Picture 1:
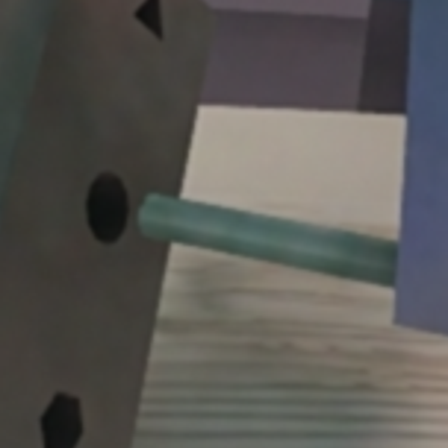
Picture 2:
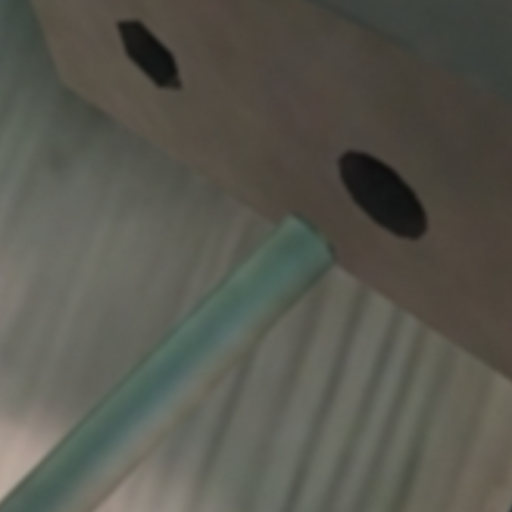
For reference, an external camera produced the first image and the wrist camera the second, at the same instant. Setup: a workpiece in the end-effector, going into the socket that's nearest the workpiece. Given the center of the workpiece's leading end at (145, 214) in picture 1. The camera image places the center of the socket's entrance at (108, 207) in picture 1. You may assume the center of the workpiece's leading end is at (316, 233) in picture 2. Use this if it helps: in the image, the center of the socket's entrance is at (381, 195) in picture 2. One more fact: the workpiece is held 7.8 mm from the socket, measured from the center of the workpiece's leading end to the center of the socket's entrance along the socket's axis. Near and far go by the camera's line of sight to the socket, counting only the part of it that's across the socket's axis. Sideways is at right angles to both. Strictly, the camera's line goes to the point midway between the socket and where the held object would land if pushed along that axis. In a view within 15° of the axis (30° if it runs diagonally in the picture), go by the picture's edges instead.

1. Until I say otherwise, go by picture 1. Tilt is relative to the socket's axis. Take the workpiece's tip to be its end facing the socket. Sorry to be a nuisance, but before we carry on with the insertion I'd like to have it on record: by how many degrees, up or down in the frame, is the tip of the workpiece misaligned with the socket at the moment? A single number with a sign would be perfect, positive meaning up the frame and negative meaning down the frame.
+10°
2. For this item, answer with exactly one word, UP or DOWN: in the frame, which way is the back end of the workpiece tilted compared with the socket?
DOWN
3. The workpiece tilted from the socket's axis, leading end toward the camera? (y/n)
Yes
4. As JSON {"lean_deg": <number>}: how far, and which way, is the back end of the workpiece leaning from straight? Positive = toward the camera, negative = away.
{"lean_deg": -8}
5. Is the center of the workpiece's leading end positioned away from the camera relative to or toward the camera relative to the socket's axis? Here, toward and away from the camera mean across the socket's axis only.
Toward
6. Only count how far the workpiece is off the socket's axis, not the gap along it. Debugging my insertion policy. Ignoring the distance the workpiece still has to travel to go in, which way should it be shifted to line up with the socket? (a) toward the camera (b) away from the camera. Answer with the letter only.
b
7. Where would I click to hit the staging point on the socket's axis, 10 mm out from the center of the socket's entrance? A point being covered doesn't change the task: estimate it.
(164, 207)
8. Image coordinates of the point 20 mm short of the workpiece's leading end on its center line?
(273, 239)
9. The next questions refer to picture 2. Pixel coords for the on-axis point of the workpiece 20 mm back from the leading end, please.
(156, 396)
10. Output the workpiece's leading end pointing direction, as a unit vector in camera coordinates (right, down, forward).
[0.69, -0.64, 0.33]
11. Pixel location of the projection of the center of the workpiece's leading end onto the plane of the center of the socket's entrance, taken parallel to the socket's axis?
(369, 180)
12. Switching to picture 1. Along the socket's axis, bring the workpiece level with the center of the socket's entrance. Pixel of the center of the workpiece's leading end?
(101, 214)
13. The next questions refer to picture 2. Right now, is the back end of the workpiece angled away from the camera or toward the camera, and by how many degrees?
Away from the camera, 13 degrees
